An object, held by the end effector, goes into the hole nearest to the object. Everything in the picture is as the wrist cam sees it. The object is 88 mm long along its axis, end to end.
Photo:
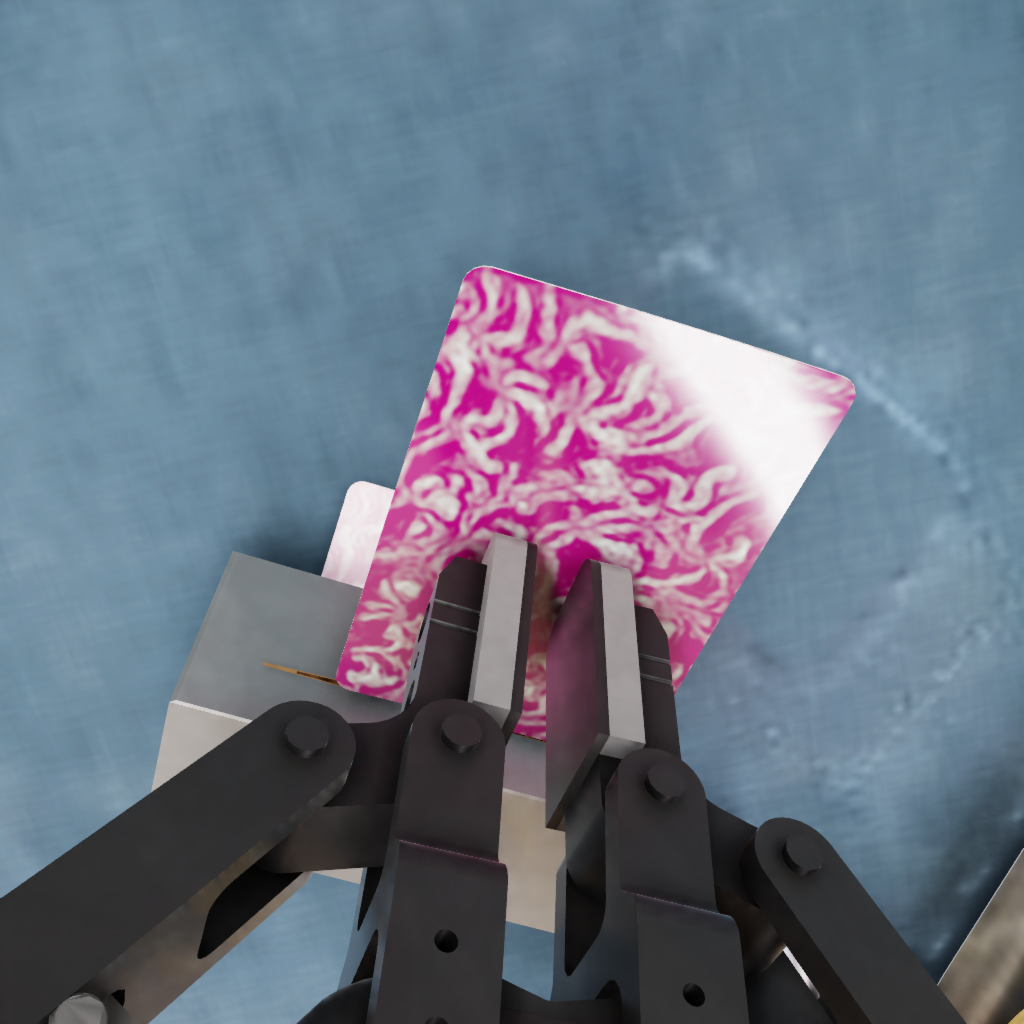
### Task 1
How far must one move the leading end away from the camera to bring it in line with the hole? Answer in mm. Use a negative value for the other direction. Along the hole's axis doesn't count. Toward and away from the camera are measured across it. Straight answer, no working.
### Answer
2
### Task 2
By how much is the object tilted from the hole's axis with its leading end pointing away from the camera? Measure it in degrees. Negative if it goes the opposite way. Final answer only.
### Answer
1
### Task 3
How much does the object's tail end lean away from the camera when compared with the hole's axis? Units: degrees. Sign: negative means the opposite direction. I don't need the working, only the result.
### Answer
-1
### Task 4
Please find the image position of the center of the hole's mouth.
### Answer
[449, 711]
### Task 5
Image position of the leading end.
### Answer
[484, 725]
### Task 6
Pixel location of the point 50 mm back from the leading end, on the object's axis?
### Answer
[577, 525]
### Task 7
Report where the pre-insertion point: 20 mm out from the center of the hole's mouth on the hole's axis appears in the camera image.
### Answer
[481, 639]
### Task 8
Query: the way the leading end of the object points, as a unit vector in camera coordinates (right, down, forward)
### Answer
[-0.30, 0.73, 0.61]
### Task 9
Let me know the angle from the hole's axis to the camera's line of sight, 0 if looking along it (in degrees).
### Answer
43 degrees
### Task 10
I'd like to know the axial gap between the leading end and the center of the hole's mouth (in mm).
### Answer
3 mm
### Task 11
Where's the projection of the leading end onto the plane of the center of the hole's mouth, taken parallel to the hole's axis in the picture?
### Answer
[480, 733]
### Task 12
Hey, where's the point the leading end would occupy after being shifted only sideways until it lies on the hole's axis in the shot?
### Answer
[453, 702]
